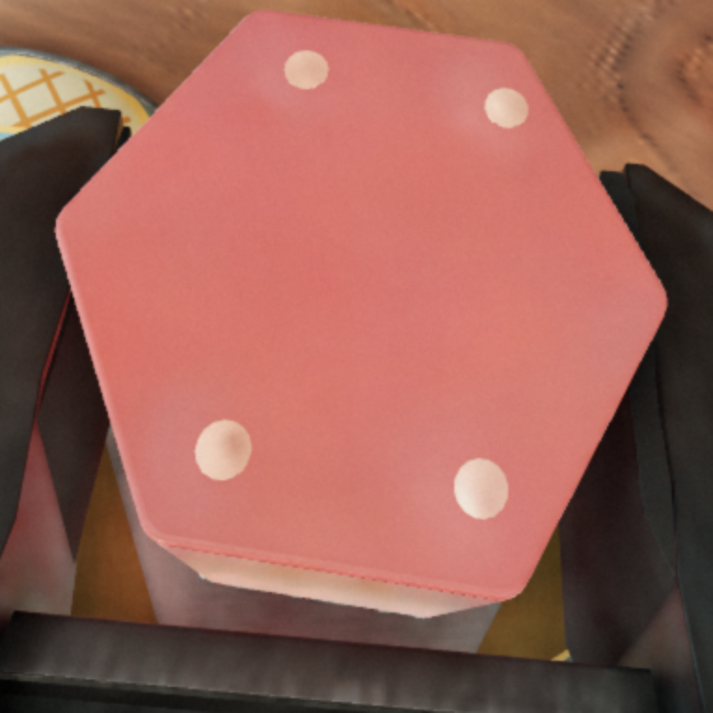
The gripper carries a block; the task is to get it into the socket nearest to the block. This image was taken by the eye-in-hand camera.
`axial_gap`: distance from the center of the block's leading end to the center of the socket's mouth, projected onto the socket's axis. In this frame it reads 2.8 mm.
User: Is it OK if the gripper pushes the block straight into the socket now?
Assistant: No. Tilt the block's tail end 3° toward the top of the picture, pivoting on its leading end. Then guide it straight in.
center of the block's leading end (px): (342, 388)
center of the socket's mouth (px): (340, 390)
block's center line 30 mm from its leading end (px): (358, 300)
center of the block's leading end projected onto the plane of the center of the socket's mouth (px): (341, 395)
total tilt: 3°
